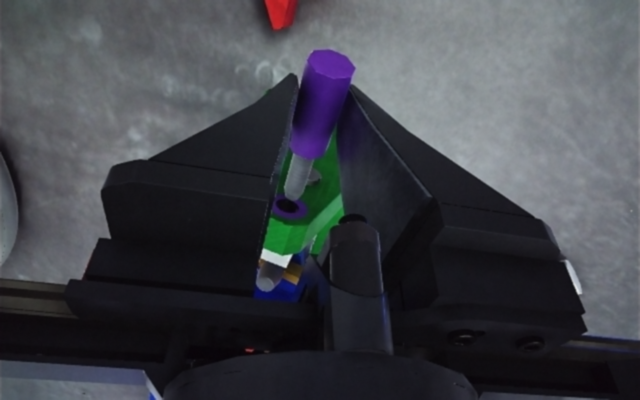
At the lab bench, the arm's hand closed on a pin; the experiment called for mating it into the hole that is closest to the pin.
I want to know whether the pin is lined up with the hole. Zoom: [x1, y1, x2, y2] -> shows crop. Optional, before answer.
[230, 100, 350, 220]
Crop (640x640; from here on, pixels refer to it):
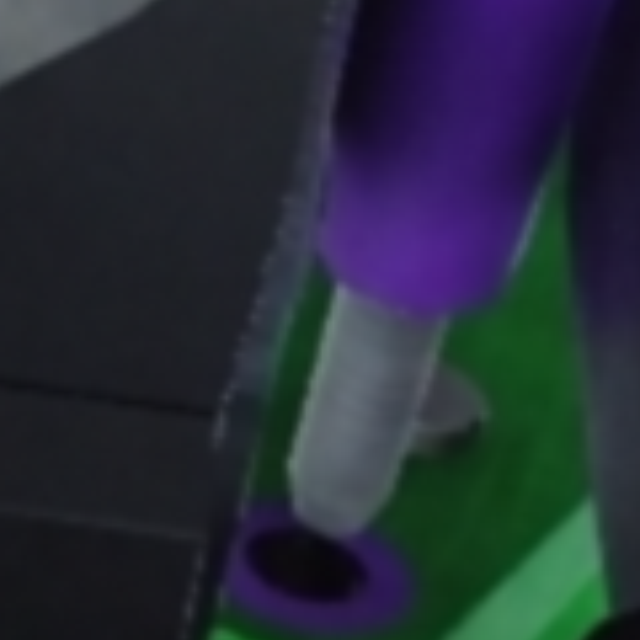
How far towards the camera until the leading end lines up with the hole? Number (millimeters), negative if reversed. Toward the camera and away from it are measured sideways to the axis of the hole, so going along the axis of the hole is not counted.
-3.7
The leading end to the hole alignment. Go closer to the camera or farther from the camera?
farther
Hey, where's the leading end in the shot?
(331, 508)
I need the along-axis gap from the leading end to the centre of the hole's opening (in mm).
8.0 mm
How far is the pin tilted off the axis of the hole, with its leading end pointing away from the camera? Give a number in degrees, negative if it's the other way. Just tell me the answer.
+19.7
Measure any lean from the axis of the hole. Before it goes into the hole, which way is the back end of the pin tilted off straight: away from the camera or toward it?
The back end is tilted 19.7° toward the camera.
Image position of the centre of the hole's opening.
(306, 566)
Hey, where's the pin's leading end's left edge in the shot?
(290, 496)
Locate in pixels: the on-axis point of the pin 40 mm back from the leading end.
(449, 116)
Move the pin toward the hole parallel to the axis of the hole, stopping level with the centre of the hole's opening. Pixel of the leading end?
(308, 592)
